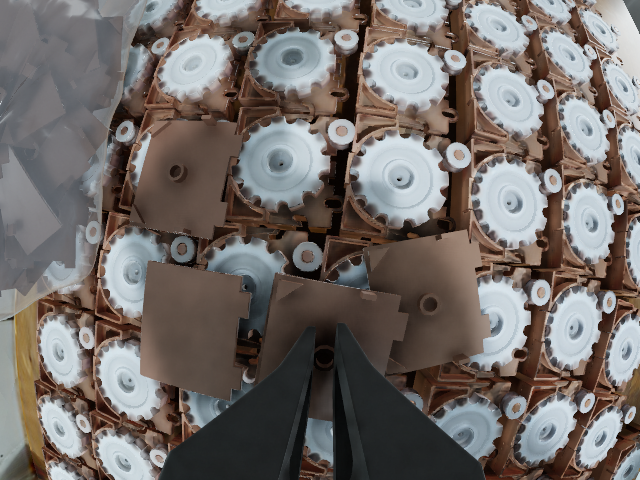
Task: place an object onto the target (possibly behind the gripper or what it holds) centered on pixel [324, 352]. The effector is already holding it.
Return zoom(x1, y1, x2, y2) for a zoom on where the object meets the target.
zoom(190, 200, 440, 450)
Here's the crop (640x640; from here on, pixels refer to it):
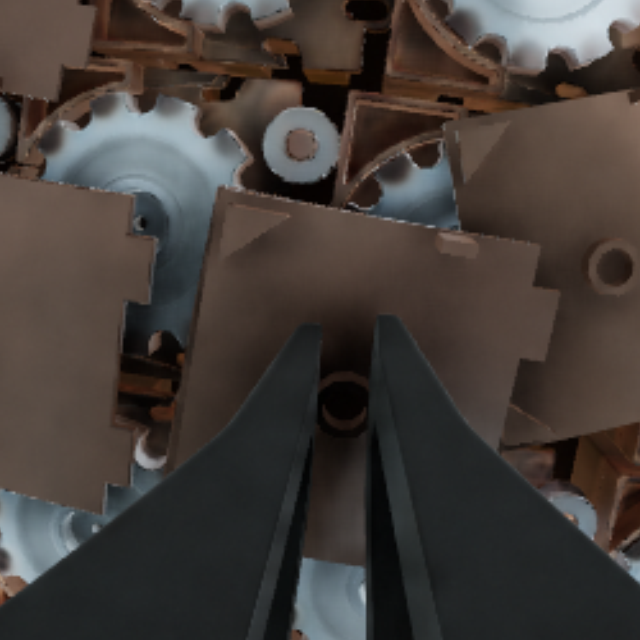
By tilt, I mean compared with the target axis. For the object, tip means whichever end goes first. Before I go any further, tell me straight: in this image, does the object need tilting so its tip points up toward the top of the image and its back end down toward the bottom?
No
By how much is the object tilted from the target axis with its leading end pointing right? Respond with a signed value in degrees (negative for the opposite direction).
-1.7
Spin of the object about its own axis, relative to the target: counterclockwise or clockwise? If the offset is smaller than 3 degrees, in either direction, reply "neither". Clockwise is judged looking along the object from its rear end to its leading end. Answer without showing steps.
neither
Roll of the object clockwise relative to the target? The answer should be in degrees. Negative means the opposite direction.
-0.7
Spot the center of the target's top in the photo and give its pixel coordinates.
(343, 390)
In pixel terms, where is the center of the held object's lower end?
(360, 399)
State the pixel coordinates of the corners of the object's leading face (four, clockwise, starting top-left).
(222, 186), (565, 248), (483, 575), (168, 523)
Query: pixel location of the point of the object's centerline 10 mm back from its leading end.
(361, 422)
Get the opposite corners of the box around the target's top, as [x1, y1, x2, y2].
[155, 181, 543, 572]
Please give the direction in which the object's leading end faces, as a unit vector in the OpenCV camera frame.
[0.02, 0.04, 1.00]
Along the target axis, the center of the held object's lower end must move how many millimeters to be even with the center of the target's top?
Hard to tell when looking along the axis: probably 0 to 11 mm. A look from the side would settle it.
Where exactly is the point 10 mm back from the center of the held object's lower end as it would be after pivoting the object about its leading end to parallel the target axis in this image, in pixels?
(359, 418)
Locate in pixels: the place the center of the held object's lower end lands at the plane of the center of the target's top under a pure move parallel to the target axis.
(361, 390)
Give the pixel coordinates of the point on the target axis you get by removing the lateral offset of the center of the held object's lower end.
(341, 399)
